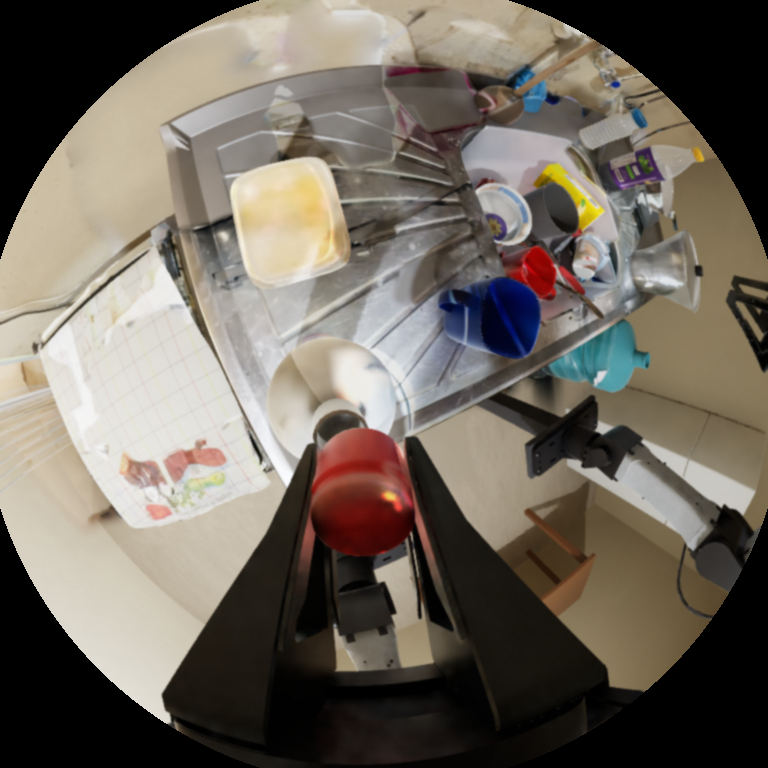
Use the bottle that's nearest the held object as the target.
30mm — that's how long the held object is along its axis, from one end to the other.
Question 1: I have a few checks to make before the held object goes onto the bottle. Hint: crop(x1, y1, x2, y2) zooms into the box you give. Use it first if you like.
crop(240, 360, 460, 580)
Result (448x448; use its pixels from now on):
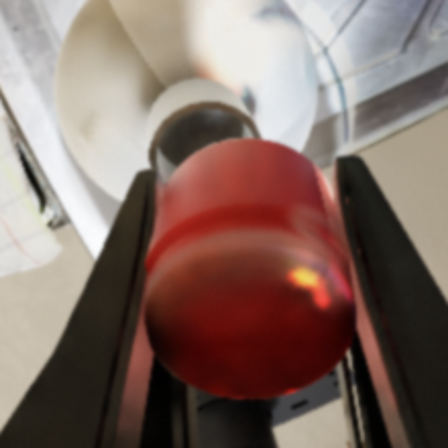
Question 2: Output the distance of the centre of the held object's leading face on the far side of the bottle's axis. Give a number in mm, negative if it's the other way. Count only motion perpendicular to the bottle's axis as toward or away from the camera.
2.6
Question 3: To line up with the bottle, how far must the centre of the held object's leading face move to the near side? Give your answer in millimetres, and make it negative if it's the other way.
2.6
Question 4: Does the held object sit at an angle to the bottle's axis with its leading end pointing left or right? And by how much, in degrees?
Right, 10.3°
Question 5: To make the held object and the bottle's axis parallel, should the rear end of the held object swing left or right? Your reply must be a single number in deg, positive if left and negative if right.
-10.3
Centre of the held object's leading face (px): [248, 213]
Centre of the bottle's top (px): [207, 156]
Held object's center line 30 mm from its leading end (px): [251, 340]
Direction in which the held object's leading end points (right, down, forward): [-0.08, -0.24, 0.97]
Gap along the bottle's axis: 20.9 mm
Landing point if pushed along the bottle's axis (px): [227, 162]
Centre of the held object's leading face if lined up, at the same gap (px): [223, 207]
